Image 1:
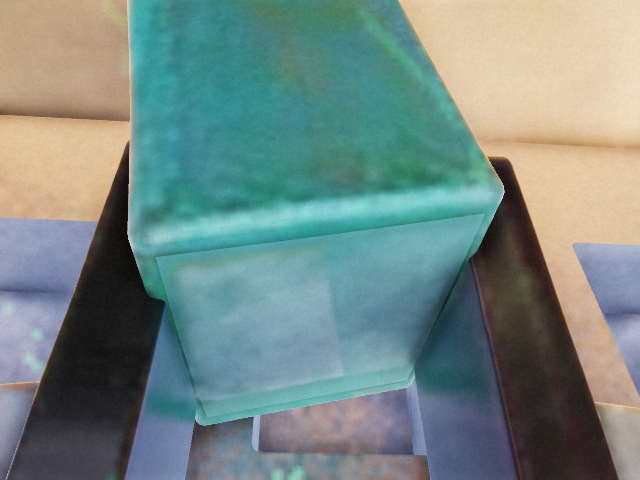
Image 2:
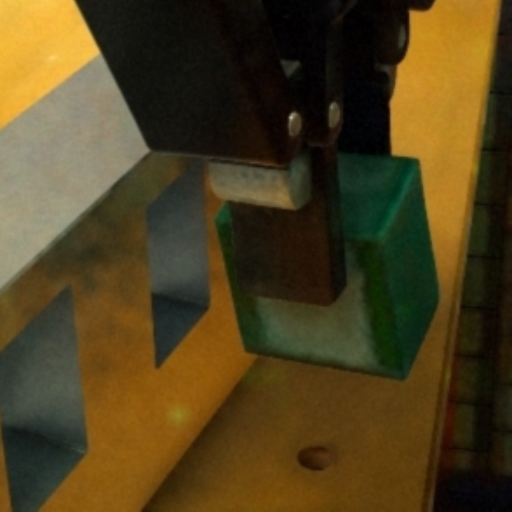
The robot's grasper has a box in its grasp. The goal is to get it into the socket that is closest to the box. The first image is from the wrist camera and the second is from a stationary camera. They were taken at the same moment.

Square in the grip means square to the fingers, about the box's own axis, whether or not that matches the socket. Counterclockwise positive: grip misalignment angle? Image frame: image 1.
+12°

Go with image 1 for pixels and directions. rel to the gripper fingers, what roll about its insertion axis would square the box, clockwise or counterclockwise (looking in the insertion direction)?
clockwise

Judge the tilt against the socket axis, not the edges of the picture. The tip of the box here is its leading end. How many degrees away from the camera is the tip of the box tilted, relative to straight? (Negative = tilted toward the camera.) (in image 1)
4°

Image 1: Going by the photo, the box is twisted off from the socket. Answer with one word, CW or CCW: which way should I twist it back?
CW

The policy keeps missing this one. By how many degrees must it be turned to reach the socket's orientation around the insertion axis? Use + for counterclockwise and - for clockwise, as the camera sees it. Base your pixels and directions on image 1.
-12°

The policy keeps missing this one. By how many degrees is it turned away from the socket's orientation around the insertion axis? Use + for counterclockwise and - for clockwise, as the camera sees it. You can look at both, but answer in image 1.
12°

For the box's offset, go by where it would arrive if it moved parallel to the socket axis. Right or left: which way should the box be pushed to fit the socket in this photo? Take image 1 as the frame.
It should be pushed to the right.
